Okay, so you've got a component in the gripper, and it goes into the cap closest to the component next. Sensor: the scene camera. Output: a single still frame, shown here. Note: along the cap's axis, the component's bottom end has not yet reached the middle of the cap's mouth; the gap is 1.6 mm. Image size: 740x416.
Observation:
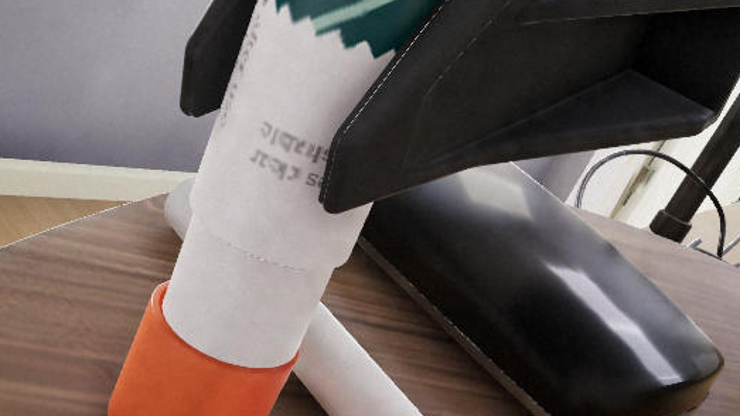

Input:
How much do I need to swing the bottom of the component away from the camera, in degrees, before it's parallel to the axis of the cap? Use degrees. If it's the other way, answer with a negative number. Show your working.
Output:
If it were straight, the component would be seen about 61° from end-on
It's seen about 60° from end-on
Its tail end leans 61 - 60 = 1° nearer to the camera, so its bottom points further from the camera
Answer: -1
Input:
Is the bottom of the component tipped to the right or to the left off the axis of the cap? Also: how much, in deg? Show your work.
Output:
Bottom at [231, 323]
50 mm back along its center line: [344, 38]
If it were straight, that would be at [360, 44]
The difference has a component of 17.8 px to the left
At about 7.06 px/mm, that's 17.8 / 7.06 = 2.5 mm
Its tail end leans asin(2.5 / 50) = 3° that way, so its bottom points to the right
Answer: Right, 3°
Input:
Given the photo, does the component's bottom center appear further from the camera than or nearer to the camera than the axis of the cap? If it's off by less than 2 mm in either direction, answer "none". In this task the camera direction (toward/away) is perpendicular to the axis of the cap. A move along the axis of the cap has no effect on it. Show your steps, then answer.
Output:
Bottom at [231, 323], cap at [227, 322]
Gap along the axis ≈ 1.6 mm
Pushed straight in, it lands at [227, 331]
Its miss has a component of 7.7 px nearer to the camera
Scale that way ≈ 2.96 px/mm
Offset = 7.7 / 2.96 = 2.6 mm
Answer: Nearer
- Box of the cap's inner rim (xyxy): [158, 281, 292, 368]
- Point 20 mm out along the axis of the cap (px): [273, 222]
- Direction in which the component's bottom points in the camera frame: [-0.34, 0.82, 0.46]
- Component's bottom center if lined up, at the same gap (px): [230, 315]
